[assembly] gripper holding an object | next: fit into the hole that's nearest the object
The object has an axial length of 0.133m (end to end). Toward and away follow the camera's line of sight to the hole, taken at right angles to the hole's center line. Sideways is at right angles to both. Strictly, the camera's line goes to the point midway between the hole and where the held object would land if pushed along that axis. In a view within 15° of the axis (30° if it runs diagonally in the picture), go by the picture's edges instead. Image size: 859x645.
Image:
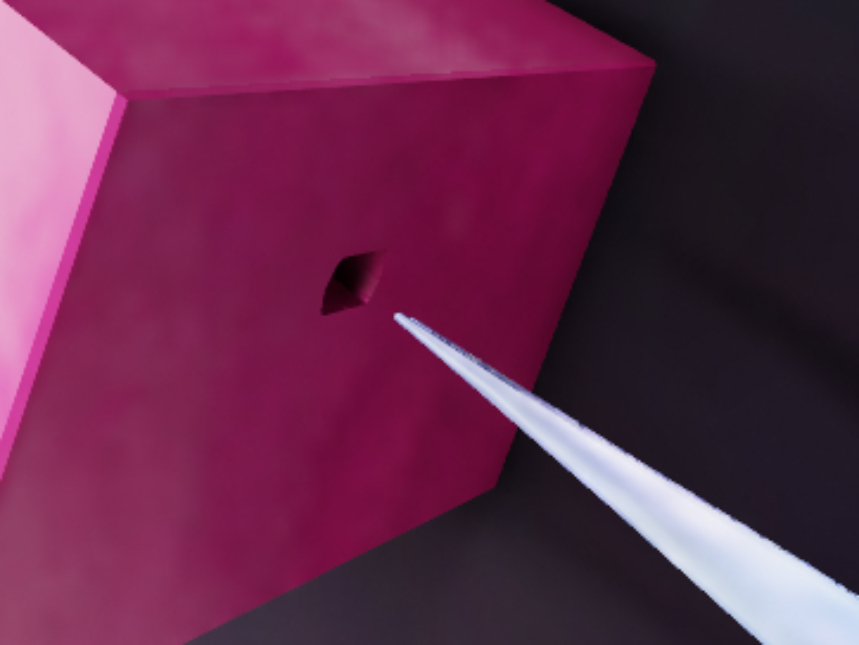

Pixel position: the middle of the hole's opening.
(353, 281)

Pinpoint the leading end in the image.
(404, 318)

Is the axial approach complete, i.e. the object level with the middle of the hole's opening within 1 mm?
No

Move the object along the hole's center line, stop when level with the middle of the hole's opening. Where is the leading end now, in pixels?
(330, 259)

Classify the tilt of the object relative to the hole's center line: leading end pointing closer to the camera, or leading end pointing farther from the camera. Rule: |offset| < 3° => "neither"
Closer

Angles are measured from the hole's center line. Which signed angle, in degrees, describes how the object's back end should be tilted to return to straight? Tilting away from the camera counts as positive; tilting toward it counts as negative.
-9.5°

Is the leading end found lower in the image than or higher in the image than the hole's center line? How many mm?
Higher, 0.3 mm

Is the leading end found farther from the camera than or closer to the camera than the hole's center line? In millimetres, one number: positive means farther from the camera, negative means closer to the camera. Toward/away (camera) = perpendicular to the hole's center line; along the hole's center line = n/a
-5.5

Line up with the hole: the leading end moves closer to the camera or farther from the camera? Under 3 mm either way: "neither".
Farther

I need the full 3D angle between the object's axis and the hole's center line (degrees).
9.7°
